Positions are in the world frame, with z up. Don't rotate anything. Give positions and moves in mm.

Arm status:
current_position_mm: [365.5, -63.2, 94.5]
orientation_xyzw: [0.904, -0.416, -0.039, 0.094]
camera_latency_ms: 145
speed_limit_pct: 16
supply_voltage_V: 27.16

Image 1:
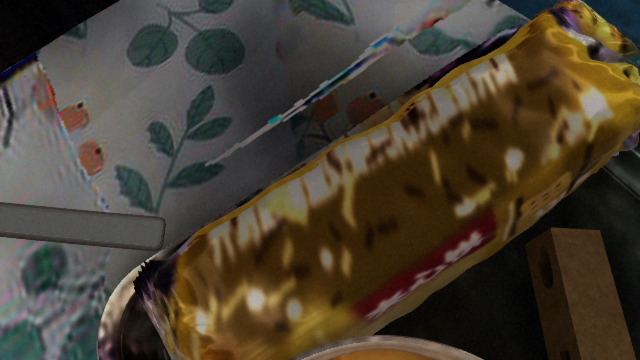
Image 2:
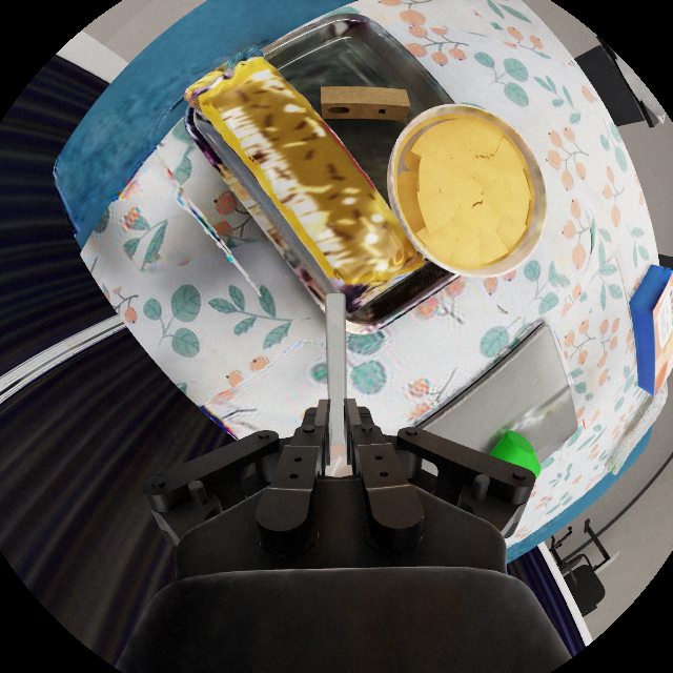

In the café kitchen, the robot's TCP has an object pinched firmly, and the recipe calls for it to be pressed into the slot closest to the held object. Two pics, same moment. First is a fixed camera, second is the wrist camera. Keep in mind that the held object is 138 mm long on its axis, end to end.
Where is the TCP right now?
[365.5, -63.2, 94.5]
